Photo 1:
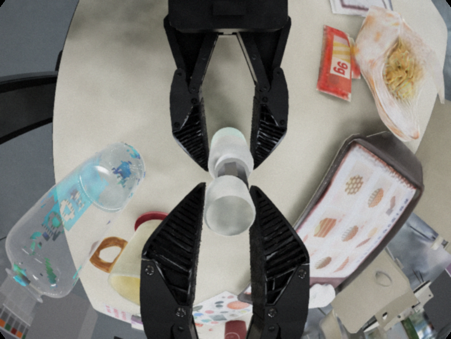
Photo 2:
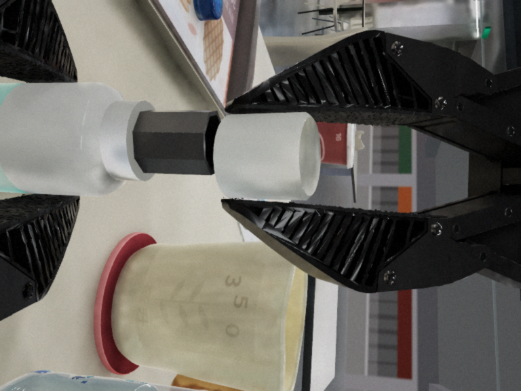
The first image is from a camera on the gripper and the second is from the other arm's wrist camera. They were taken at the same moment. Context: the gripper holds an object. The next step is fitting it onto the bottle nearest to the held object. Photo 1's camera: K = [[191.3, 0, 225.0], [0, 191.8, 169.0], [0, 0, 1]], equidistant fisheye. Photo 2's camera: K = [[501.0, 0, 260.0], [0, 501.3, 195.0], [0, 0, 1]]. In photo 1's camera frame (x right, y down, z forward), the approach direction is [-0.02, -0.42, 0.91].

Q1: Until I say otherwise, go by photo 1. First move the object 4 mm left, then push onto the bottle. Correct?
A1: No. That move goes the wrong way. Swing the object's rear end 2 degrees left and 8 degrees away from the camera, pivoting on its leading end. Shift the object 4 mm right. Then guide it straight on.
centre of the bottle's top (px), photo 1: (233, 190)
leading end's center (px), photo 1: (227, 195)
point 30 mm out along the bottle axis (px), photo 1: (236, 219)
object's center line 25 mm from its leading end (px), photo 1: (229, 215)
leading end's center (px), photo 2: (232, 156)
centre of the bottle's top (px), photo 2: (214, 142)
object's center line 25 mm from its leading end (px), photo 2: (306, 156)
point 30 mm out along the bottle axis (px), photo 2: (305, 144)
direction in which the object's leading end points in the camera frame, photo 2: [-0.93, -0.03, 0.37]
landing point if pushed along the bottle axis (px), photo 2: (213, 156)
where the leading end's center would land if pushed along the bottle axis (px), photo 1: (226, 190)
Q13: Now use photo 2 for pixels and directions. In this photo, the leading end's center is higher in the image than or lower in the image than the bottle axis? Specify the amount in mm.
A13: lower, 4 mm
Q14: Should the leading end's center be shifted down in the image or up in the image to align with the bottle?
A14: up
